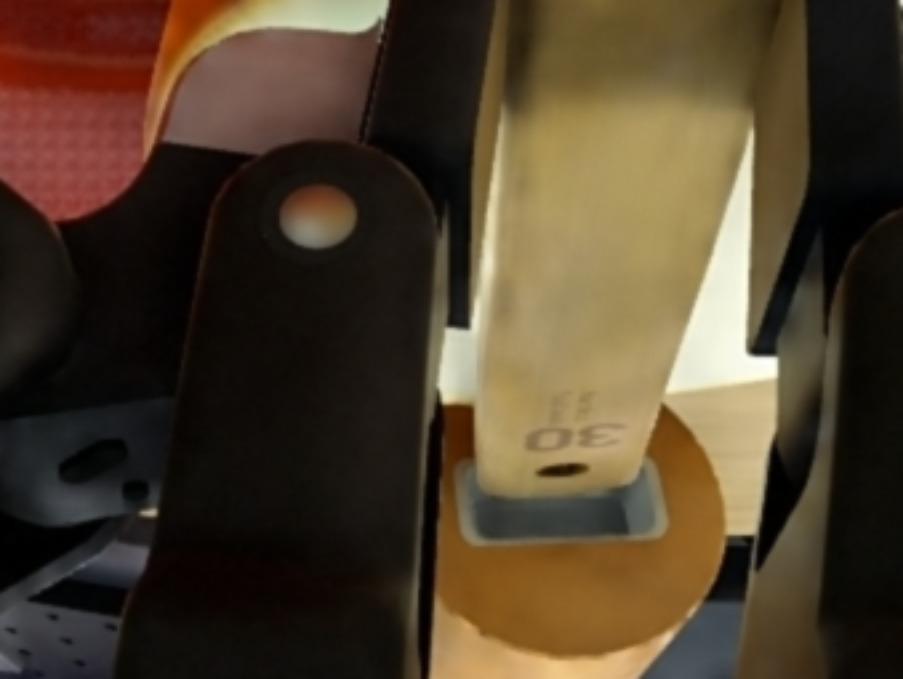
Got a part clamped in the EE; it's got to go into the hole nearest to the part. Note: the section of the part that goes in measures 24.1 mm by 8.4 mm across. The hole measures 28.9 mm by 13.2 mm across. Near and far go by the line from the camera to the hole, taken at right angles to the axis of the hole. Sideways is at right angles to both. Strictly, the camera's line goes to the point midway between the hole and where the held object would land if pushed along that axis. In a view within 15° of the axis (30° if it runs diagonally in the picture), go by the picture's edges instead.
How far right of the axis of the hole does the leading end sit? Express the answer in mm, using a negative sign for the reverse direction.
-3

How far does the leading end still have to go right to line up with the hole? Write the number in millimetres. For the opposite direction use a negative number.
3

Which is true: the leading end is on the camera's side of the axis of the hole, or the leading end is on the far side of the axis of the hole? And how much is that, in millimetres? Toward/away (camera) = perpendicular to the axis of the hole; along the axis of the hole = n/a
far side, 3 mm

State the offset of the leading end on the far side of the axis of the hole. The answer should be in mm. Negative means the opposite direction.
3

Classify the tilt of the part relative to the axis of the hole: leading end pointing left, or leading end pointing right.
right

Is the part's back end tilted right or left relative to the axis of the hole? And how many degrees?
left, 4.4°

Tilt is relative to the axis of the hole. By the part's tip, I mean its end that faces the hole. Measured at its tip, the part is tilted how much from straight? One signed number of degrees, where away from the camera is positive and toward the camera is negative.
+14.9°

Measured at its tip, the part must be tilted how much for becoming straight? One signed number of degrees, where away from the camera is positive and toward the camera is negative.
-14.9°

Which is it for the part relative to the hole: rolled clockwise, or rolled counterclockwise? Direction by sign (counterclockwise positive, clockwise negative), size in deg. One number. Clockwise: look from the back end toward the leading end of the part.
-1.1

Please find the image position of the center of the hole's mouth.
(562, 499)

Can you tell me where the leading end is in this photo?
(555, 473)

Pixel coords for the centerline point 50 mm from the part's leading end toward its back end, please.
(575, 359)

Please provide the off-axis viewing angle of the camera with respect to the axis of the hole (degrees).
29.9°

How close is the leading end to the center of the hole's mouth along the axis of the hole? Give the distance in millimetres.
2 mm

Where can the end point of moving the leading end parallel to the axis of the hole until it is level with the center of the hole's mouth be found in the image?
(552, 478)
